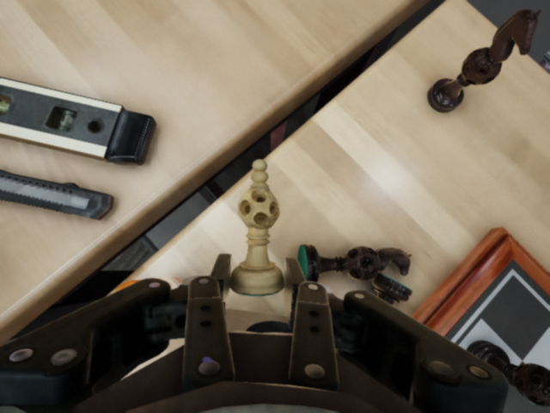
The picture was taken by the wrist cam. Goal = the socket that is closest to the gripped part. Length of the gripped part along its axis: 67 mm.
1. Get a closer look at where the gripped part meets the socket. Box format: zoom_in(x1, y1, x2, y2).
zoom_in(130, 130, 410, 410)
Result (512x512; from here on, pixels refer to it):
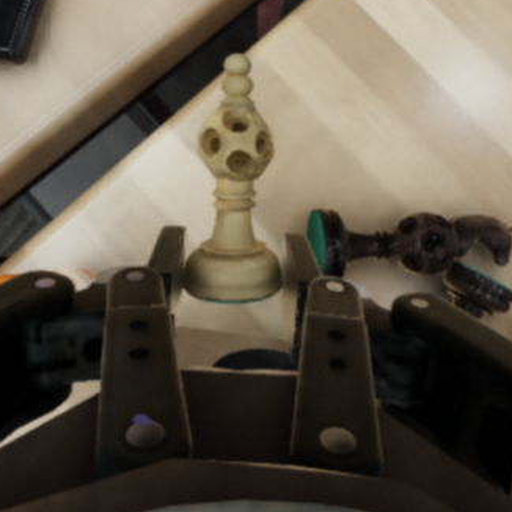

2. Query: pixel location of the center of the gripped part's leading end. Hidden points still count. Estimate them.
(232, 286)

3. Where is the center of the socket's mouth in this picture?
(261, 371)

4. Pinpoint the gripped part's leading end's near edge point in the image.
(230, 306)

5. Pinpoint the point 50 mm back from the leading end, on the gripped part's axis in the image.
(234, 115)

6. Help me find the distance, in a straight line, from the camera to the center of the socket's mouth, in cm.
19.0 cm

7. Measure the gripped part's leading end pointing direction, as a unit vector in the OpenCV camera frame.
[-0.02, 1.00, 0.09]

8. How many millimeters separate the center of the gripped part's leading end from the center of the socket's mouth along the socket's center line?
28.5 mm

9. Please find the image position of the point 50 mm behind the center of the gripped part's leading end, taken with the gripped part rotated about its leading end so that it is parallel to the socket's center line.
(235, 115)

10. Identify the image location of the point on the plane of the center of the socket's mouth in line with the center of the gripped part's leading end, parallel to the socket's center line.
(230, 381)

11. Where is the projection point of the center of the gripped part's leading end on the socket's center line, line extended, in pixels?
(263, 280)

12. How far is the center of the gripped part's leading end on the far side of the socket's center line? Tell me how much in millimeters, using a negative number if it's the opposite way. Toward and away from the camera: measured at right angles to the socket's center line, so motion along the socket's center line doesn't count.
-5.9

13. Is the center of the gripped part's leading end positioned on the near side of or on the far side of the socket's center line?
near side

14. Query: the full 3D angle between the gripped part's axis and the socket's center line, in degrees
0°
